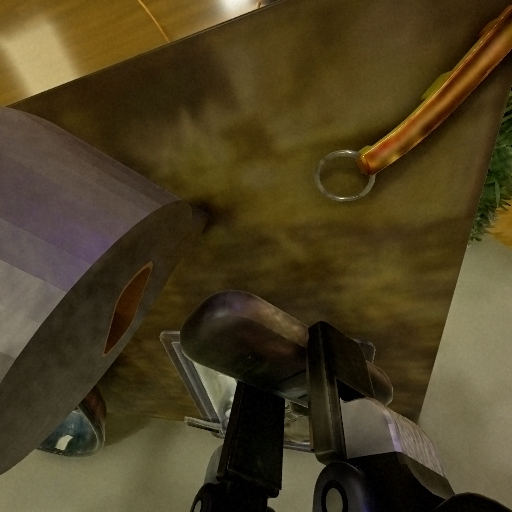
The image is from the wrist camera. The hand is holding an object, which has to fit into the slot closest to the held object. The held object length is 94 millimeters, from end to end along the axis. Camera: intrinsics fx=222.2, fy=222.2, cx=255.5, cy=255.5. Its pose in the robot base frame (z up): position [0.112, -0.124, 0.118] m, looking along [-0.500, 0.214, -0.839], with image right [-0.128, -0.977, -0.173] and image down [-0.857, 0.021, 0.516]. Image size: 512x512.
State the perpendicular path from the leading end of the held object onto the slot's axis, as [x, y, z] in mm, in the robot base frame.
[-9.3, 6.9, 1.7]
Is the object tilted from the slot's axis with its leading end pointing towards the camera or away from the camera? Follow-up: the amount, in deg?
14° towards
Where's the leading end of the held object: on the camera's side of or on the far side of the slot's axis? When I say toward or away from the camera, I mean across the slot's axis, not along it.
Camera's side
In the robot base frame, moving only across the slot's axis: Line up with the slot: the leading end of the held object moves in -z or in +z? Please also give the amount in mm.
1.7 mm +z
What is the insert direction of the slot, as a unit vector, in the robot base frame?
[0.60, 0.80, 0.00]
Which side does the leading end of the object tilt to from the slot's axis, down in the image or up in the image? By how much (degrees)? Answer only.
2° down
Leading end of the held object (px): (191, 315)
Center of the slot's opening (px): (126, 312)
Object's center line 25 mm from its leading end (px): (252, 345)
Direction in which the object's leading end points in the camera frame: [-0.78, -0.52, -0.35]
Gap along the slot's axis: 18.9 mm
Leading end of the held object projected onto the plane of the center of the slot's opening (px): (136, 287)
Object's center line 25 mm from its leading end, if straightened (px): (258, 350)
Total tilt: 14°
